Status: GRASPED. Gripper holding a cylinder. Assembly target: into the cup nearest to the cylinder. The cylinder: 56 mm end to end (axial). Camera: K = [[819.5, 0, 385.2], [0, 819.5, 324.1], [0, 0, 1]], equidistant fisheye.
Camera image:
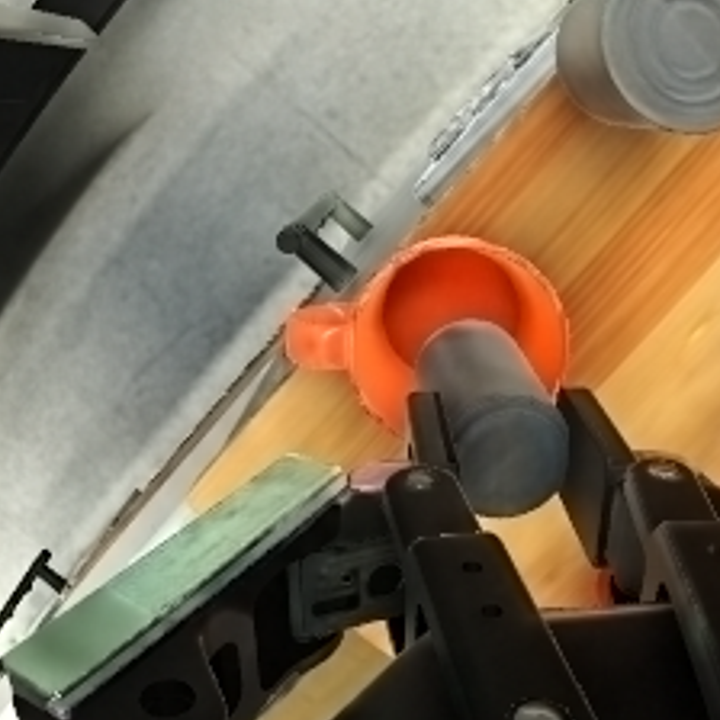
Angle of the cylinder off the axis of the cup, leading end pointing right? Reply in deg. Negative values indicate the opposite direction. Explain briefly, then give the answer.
Leading end at (468, 371)
50 mm back along its center line: (504, 455)
If it were straight, that would be at (485, 449)
The difference has a component of 17.9 px right
At about 5.0 px/mm, that's 17.9 / 5.0 = 3.6 mm
Its back end leans asin(3.6 / 50) = 4° that way, so its leading end points left
Answer: -4
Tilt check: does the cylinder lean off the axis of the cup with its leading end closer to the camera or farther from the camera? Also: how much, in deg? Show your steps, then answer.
If it were straight, the cylinder would be seen about 19° from end-on
It's seen about 21° from end-on
Its back end leans 21 - 19 = 2° farther from the camera, so its leading end points closer to the camera
Answer: 2° closer
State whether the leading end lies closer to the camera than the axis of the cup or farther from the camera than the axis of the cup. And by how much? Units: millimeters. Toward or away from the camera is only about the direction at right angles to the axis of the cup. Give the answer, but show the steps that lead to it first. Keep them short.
Leading end at (468, 371), cup at (458, 351)
Gap along the axis ≈ 2.0 mm
Pushed straight in, it lands at (468, 369)
Its miss has a component of 18.8 px farther from the camera
Scale that way ≈ 3.69 px/mm
Offset = 18.8 / 3.69 = 5.1 mm
Answer: 5.1 mm farther
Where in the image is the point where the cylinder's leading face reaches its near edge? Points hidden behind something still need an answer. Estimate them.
(458, 320)
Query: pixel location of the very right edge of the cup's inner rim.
(562, 330)
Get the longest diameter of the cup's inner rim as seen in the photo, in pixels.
211
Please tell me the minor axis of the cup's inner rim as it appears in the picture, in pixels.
200
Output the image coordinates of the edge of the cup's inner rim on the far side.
(478, 447)
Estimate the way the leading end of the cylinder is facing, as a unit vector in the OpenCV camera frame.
[-0.05, -0.28, 0.96]
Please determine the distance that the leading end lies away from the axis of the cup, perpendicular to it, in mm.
5.3
